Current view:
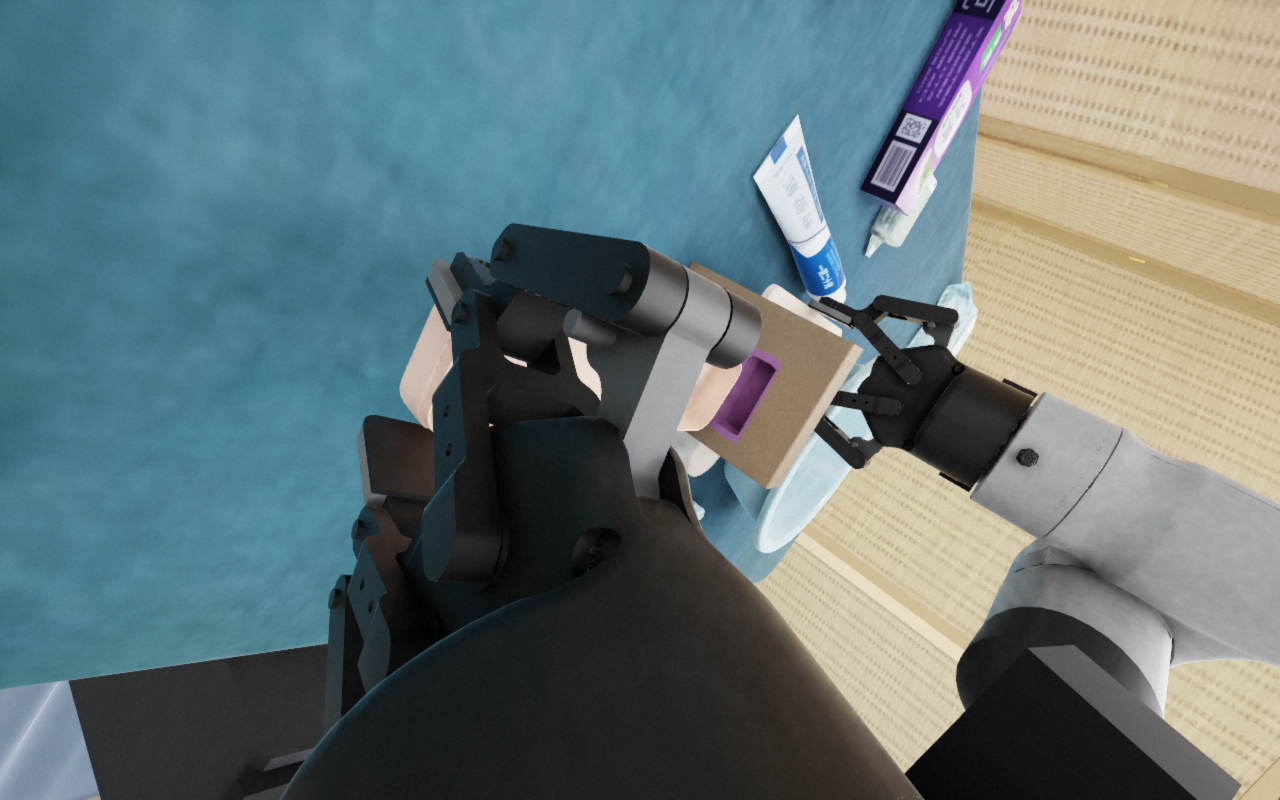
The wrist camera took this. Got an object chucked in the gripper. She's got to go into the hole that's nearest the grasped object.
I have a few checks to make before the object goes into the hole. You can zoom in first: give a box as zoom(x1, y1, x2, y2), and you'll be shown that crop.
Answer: zoom(580, 200, 900, 520)
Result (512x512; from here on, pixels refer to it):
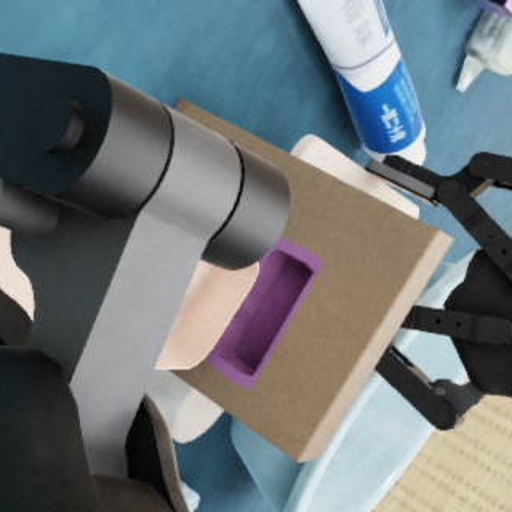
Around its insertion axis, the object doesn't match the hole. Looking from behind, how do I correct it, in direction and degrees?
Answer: Counter-clockwise by 4°
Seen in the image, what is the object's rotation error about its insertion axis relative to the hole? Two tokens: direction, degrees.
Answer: clockwise 4
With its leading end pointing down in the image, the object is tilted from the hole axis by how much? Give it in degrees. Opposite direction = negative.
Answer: -1
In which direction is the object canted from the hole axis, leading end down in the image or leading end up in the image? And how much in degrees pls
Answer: Up, 1°
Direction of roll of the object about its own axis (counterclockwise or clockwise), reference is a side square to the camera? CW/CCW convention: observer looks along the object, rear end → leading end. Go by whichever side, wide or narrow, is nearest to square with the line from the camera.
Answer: Clockwise
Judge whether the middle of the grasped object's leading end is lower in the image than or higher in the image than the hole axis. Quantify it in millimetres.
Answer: Higher, 0.4 mm
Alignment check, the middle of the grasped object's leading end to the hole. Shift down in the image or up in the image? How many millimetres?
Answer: Down, 0.4 mm
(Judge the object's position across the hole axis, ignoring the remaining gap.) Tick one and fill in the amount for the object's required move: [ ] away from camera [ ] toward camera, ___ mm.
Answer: Toward camera, 5.4 mm
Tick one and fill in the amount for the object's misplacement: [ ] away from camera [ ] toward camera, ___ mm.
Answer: Away from camera, 5.4 mm
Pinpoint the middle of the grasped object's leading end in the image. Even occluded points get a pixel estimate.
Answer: [216, 303]
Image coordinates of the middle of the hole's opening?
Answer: [262, 312]
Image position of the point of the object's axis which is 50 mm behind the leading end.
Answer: [149, 296]
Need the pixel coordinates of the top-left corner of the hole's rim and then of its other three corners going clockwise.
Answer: [274, 245], [315, 268], [251, 379], [213, 353]
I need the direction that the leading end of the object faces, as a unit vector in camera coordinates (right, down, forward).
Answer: [0.55, 0.04, 0.83]
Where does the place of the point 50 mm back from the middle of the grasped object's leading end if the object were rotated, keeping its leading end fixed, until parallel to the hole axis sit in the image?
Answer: [150, 292]
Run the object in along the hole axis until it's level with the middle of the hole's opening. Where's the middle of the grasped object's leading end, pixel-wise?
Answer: [250, 309]
